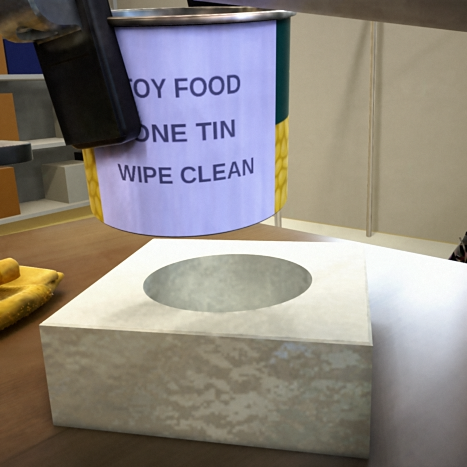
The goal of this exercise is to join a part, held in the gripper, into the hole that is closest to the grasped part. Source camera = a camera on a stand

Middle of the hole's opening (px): x=227, y=278
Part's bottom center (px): x=190, y=197
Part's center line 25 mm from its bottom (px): x=185, y=120
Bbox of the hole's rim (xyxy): [143, 253, 311, 312]
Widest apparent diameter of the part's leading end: 196 px
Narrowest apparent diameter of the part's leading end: 70 px
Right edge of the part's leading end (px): x=286, y=192
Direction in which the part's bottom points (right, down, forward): [0.02, 0.91, 0.42]
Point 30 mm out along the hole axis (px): x=224, y=201
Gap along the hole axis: 36.0 mm
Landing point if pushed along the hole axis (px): x=196, y=300
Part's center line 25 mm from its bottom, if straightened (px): x=185, y=118
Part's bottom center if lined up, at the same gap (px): x=223, y=185
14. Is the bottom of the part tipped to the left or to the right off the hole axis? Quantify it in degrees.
0°
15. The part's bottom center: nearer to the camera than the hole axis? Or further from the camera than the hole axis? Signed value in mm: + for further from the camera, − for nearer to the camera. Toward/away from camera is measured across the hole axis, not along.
-20.0
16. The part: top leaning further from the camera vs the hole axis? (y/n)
No
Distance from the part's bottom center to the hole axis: 23.2 mm
